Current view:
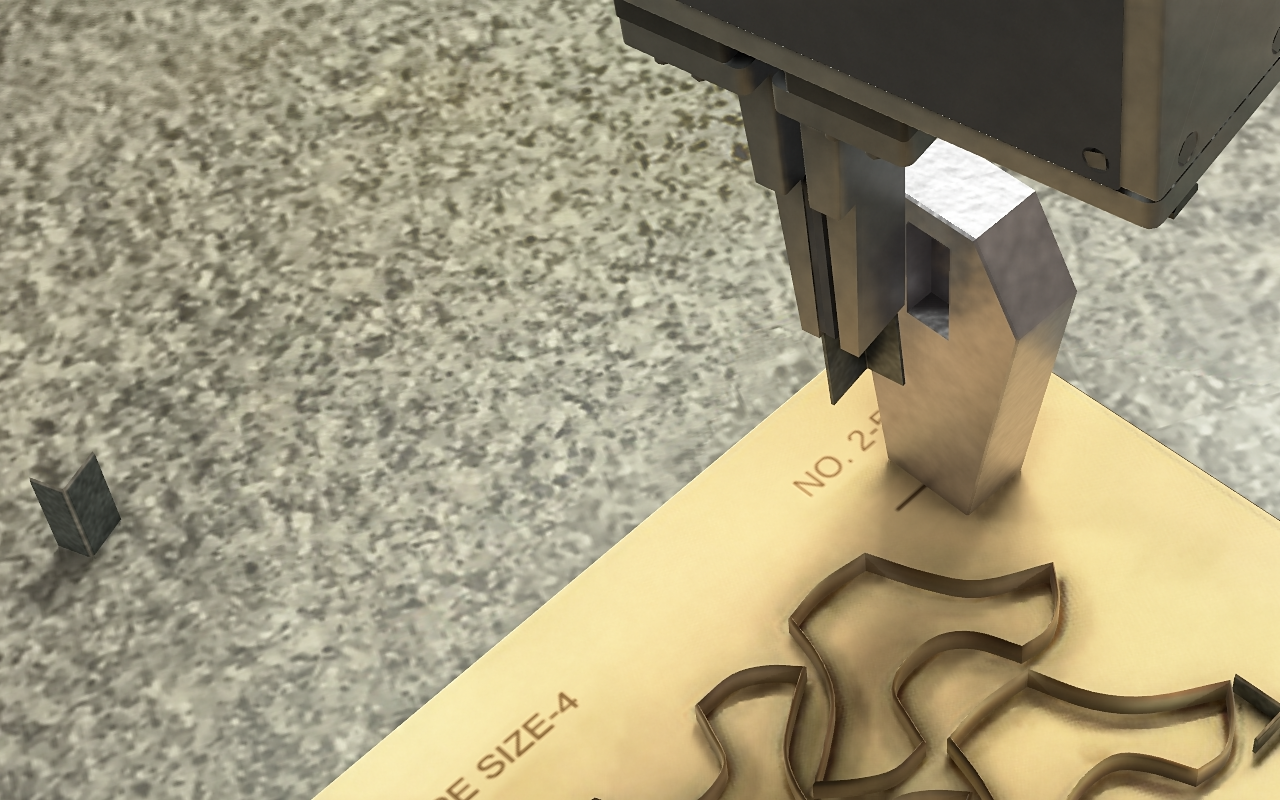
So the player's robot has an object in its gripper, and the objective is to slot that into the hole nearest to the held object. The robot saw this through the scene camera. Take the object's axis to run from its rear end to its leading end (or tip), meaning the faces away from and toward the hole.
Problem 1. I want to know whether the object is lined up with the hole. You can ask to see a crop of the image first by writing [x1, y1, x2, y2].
[760, 140, 1050, 430]
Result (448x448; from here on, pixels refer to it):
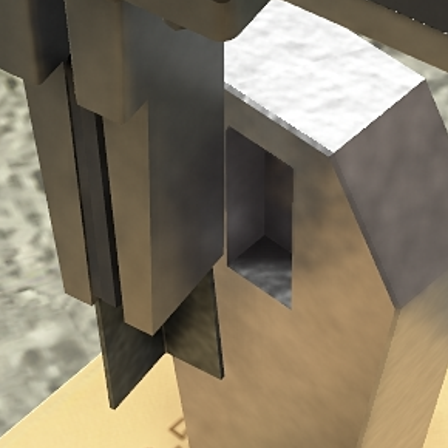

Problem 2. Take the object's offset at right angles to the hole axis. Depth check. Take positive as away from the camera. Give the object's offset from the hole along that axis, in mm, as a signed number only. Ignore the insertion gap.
+7

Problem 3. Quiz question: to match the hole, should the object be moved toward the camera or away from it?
Toward it

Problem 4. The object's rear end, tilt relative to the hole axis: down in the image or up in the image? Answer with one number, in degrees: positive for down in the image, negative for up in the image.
8.0

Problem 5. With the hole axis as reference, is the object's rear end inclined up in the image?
No

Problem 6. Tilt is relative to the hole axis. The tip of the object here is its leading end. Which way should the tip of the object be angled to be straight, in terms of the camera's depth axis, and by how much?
Toward the camera, 1.6°

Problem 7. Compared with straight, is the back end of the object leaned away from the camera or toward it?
Toward the camera

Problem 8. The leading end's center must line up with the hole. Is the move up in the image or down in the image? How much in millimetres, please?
2 mm up

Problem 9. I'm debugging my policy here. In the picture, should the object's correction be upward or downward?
Upward

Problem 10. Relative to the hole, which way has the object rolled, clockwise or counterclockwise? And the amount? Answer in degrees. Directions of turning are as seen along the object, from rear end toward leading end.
2.5 deg counterclockwise

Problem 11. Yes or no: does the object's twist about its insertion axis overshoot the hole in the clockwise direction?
No

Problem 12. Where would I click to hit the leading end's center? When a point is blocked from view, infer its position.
x=187, y=298

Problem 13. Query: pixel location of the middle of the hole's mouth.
x=259, y=218

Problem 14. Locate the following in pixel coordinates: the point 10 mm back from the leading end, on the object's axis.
x=140, y=351

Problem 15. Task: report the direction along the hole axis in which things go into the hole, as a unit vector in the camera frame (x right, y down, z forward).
[0.72, -0.57, 0.39]

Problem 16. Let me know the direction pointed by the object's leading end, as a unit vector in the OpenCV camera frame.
[0.62, -0.66, 0.42]

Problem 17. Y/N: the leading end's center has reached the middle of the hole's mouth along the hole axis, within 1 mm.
No

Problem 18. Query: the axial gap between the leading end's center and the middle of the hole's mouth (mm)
11

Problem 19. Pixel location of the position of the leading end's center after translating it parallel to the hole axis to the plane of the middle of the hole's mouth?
x=249, y=247
